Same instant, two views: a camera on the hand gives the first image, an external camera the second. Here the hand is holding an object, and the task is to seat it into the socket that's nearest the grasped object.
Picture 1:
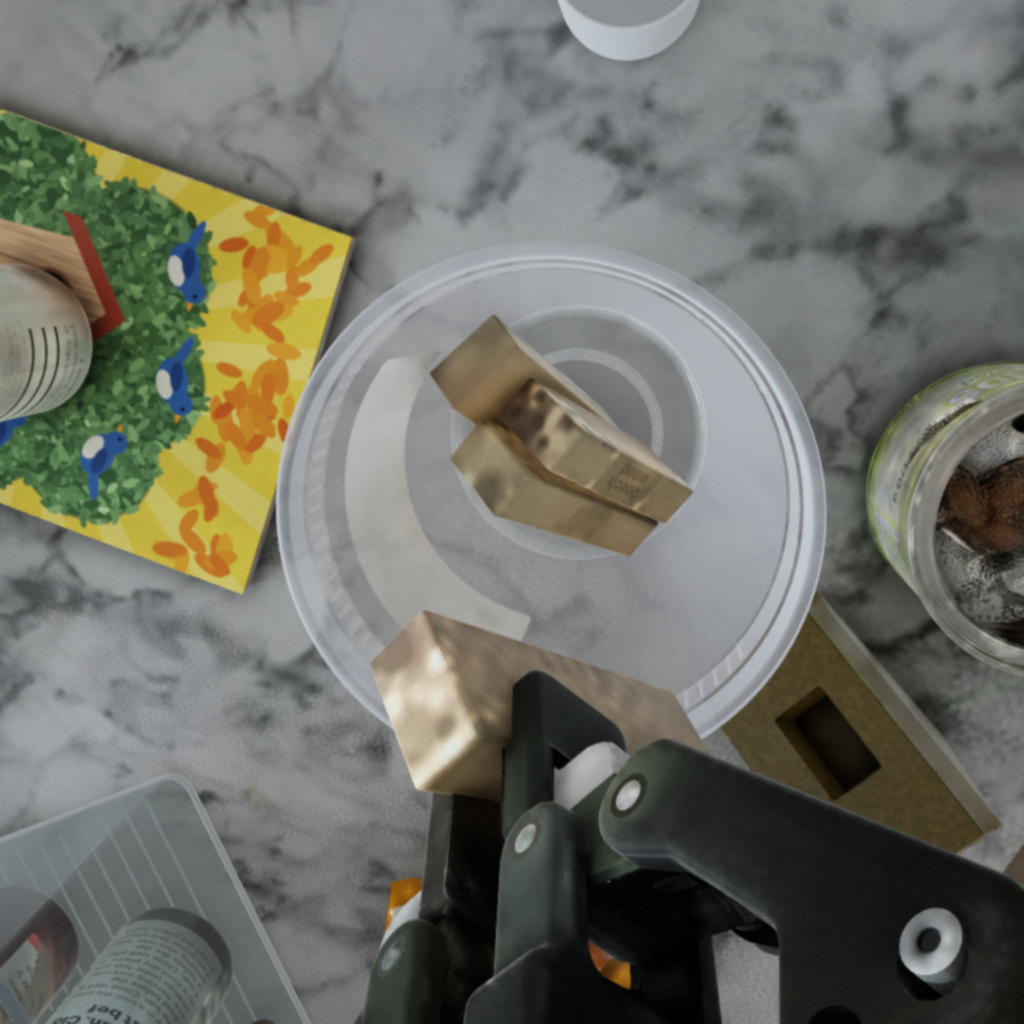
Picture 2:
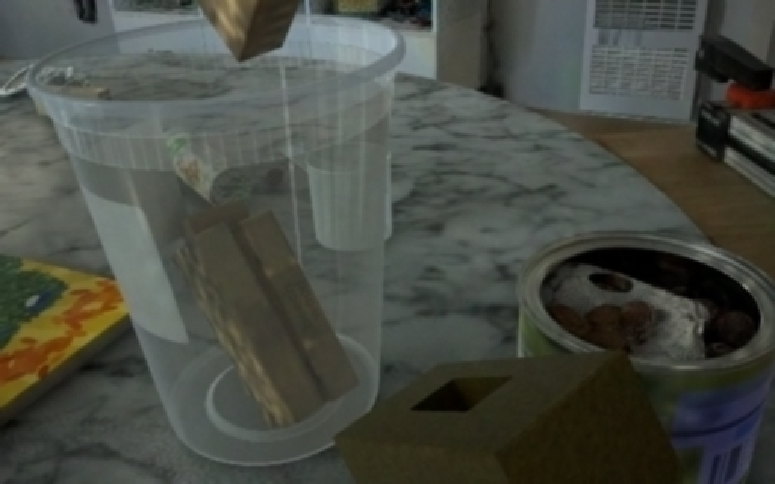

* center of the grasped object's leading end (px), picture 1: [676, 760]
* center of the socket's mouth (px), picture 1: [826, 742]
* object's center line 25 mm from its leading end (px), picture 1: [604, 742]
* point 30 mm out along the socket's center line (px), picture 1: [793, 743]
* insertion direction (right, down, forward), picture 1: [0.53, 0.17, 0.83]
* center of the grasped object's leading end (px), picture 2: [271, 26]
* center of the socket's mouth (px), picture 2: [459, 393]
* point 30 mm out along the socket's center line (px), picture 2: [407, 291]
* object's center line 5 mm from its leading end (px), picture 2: [261, 10]
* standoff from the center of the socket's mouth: 104.9 mm
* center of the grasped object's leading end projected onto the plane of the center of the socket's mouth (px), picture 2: [458, 397]
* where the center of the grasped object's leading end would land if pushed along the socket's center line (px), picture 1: [826, 751]

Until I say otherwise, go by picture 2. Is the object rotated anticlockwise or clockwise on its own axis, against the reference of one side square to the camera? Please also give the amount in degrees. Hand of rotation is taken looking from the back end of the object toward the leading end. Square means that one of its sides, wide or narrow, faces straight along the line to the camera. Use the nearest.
33° anticlockwise

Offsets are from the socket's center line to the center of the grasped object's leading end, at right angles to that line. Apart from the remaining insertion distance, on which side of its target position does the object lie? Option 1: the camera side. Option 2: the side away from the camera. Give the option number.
1

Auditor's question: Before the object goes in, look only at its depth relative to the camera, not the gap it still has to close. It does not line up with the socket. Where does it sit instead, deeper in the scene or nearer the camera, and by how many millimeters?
Nearer the camera, 2.5 mm

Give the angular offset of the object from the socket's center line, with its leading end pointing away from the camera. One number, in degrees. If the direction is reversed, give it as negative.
-10

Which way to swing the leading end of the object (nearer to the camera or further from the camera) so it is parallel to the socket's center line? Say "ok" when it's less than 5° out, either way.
further

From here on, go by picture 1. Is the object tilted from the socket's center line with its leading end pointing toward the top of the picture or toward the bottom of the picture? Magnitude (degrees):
9° down

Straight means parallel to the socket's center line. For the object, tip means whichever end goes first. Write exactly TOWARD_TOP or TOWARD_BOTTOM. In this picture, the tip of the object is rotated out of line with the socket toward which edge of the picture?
TOWARD_BOTTOM
